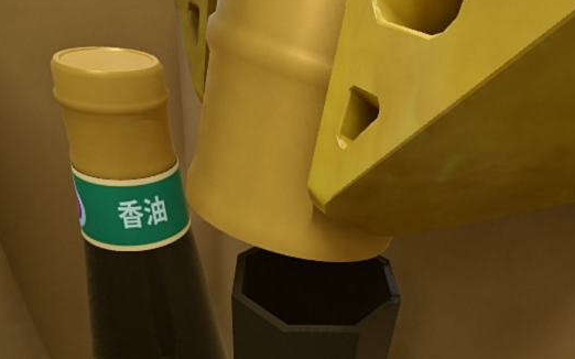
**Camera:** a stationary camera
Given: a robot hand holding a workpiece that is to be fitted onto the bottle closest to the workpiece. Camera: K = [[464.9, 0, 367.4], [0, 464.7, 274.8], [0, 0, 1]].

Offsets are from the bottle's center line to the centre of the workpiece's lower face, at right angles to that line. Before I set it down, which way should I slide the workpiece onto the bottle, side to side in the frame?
Right
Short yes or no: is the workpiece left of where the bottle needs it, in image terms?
Yes
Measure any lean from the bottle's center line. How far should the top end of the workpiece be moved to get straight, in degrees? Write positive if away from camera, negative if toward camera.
-8°
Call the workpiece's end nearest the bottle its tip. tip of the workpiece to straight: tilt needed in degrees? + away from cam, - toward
+8°
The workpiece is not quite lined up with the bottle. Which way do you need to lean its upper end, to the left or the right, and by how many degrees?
To the left, 10°
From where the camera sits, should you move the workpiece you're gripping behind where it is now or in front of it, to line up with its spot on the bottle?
In front
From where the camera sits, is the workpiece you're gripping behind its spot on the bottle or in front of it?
Behind
